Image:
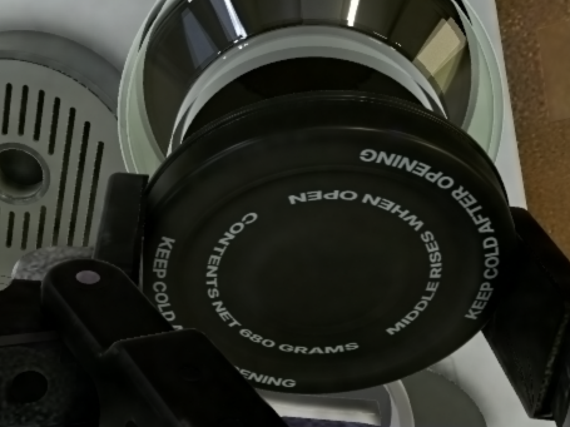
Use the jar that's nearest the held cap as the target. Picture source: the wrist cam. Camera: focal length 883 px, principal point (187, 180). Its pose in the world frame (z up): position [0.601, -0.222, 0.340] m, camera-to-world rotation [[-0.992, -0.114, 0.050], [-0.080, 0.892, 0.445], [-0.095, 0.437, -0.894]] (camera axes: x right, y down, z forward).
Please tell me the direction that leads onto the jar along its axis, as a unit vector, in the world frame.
[0.00, 0.00, -1.00]
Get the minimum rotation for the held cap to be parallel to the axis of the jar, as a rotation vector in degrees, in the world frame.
[13, 5, 0]
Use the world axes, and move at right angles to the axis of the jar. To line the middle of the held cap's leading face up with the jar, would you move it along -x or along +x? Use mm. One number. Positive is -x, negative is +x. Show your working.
Move right ≈ -0.7 mm, along [-0.98, -0.20, 0.00]
Move farther from the camera ≈ -0.4 mm, along [-0.20, 0.98, 0.00]
x: -0.7 × -0.98 + -0.4 × -0.2 = 0.8 mm
Answer: -0.8
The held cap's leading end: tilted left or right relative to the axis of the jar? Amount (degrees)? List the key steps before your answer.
Leading end at (317, 242)
10 mm back along its center line: (323, 282)
If it were straight, that would be at (319, 271)
The difference has a component of 2.6 px right
At about 5.83 px/mm, that's 2.6 / 5.83 = 0.4 mm
Its rear end leans asin(0.4 / 10) = 2° that way, so its leading end points left
Answer: Left, 2°
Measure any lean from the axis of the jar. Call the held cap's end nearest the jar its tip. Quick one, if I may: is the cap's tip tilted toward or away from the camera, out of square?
Toward
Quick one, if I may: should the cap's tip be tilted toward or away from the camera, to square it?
Away
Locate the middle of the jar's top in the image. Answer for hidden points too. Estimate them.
(310, 188)
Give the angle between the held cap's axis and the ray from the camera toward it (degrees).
44°
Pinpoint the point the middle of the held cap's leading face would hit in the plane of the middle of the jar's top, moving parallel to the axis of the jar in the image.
(313, 189)
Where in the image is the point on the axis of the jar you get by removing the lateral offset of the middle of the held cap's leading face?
(313, 240)
